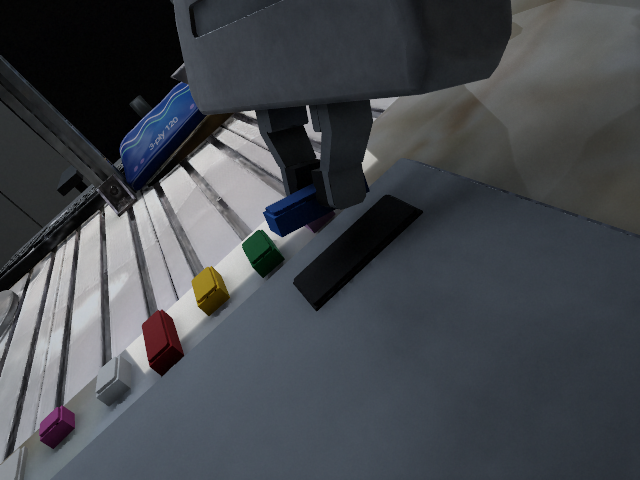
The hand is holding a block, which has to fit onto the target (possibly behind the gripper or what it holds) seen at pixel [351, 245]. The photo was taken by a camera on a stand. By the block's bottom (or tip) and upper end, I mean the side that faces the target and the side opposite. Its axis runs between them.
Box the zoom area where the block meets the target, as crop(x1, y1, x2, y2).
crop(190, 50, 470, 330)
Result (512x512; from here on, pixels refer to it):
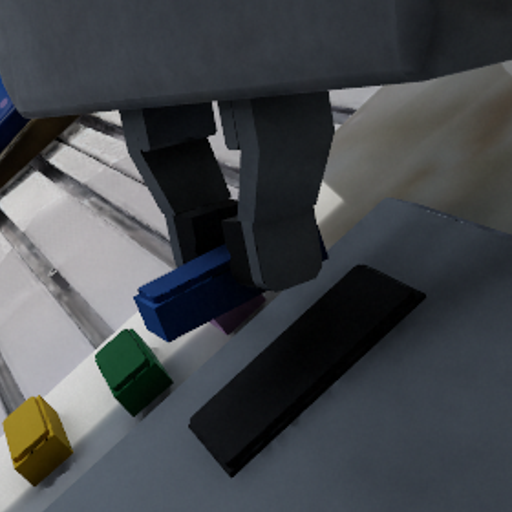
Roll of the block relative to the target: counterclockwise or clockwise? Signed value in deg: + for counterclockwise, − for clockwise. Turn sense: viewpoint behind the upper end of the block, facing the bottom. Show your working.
Across its bottom, its midline runs from (157, 336) to (314, 254)
Matched to the target, that would run from (154, 333) to (318, 255)
So it's rolled about 6° counterclockwise
Answer: 6
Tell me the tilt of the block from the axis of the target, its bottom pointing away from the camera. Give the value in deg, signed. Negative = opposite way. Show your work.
Bottom at (237, 293)
10 mm back along its center line: (224, 259)
If it were straight, that would be at (215, 266)
The difference has a component of 1.2 px away from the camera
At about 1.53 px/mm, that's 1.2 / 1.53 = 0.8 mm
Its upper end leans asin(0.8 / 10) = 5° that way, so its bottom points towards the camera
Answer: -5
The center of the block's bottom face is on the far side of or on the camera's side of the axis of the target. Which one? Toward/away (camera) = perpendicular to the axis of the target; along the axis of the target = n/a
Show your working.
Bottom at (237, 293), target at (295, 357)
Gap along the axis ≈ 16.6 mm
Pushed straight on, it lands at (274, 337)
Its miss has a component of 29.3 px away from the camera
Scale that way ≈ 1.87 px/mm
Offset = 29.3 / 1.87 = 15.7 mm
Answer: far side
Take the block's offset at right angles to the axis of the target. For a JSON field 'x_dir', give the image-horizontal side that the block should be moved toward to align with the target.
right
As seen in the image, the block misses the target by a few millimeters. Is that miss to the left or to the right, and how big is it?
To the left, 1.0 mm
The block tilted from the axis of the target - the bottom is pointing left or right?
left
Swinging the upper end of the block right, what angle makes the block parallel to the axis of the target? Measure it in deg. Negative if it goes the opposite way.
-18
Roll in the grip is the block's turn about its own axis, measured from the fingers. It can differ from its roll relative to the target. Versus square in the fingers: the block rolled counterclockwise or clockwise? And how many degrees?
8° clockwise
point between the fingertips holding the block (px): (248, 281)
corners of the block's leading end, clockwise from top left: (146, 329), (300, 249), (329, 258), (168, 343)
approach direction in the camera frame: [0.58, 0.67, 0.46]
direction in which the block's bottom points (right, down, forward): [0.34, 0.86, 0.38]
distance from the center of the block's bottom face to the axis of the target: 15.8 mm
